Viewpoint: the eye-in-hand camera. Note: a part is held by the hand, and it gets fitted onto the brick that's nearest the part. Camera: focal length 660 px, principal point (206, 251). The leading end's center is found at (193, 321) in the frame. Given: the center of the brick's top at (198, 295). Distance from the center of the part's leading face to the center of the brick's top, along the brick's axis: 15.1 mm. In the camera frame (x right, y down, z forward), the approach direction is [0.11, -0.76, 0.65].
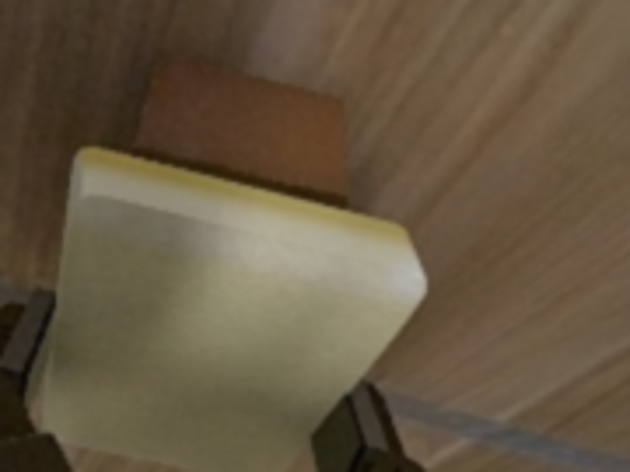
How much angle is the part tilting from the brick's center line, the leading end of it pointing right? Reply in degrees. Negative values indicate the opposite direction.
-0.4

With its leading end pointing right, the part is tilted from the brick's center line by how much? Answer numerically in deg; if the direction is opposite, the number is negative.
-0.4

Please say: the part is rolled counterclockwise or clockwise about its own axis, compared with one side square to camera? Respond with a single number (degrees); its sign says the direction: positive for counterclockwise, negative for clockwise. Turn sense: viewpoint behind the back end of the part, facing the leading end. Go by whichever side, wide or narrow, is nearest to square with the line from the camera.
-8.5

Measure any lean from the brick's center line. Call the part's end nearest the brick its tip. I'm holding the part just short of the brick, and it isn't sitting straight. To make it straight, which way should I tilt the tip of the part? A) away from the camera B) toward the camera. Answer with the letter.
B

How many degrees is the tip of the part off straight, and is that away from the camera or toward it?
2.5°, away from the camera

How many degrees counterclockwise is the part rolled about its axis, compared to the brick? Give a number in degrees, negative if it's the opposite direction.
-1.0

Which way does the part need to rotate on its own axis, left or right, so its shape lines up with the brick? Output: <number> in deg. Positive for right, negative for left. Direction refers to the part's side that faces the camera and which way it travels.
-1.0

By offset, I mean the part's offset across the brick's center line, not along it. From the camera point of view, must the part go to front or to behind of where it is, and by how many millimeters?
To behind, 8.6 mm

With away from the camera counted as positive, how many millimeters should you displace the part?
8.6 mm

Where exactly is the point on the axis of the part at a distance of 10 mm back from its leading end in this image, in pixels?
(189, 353)

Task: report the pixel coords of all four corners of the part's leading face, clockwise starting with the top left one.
(80, 138), (409, 222), (263, 435), (47, 389)

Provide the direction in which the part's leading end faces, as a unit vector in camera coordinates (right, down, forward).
[0.10, -0.73, 0.68]

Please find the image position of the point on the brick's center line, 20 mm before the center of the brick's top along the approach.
(189, 354)

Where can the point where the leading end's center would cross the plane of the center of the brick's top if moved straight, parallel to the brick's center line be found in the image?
(200, 276)

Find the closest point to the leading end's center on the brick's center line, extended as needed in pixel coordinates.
(191, 339)
